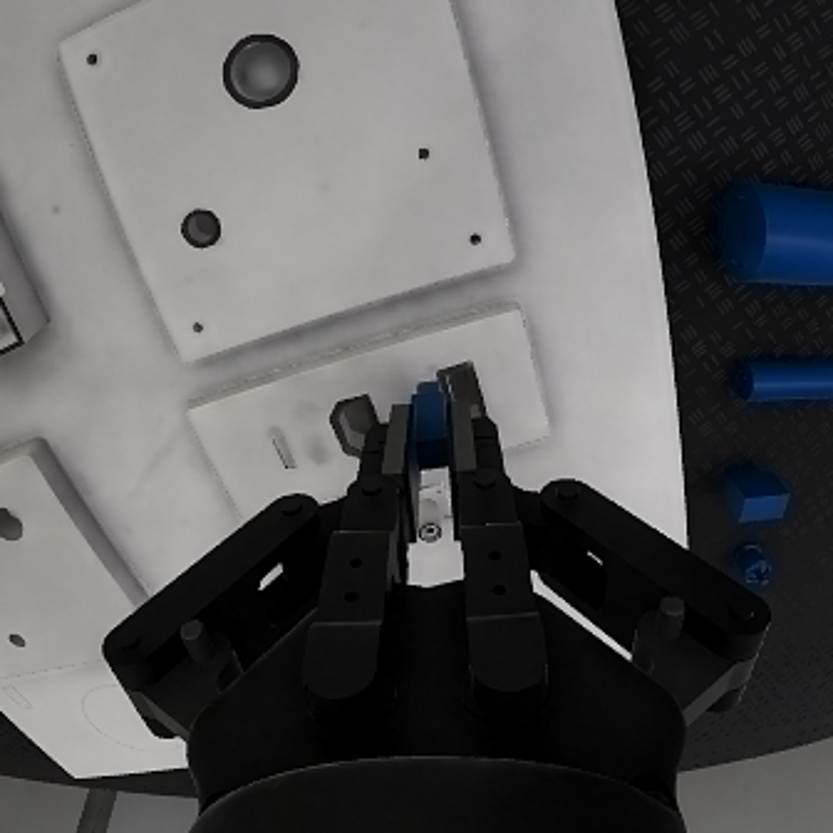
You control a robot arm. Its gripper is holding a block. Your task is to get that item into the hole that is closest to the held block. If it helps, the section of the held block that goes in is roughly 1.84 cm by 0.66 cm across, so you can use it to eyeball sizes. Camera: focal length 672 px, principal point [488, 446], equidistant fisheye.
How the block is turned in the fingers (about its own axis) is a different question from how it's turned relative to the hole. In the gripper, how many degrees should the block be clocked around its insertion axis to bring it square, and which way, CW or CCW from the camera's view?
6° CW
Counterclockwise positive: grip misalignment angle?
+6°
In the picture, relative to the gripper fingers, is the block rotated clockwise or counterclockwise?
It's rotated counterclockwise.
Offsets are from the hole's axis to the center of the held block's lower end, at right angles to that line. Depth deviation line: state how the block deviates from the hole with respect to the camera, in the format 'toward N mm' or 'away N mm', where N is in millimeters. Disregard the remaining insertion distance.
toward 6.3 mm
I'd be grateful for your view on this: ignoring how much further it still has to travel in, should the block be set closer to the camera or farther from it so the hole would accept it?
farther
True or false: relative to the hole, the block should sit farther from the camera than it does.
True
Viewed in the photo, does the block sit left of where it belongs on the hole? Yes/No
Yes
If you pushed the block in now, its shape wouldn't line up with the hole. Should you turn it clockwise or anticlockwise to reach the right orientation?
Turn it anticlockwise.
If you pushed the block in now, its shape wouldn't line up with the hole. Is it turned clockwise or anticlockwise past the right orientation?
It's turned clockwise past it.
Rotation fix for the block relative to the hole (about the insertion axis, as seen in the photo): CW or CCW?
CCW
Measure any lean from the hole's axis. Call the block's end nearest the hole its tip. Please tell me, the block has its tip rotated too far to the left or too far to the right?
Too far to the right.
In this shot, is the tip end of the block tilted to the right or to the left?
It's tilted to the right.
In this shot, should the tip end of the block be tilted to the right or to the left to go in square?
It should be tilted to the left.
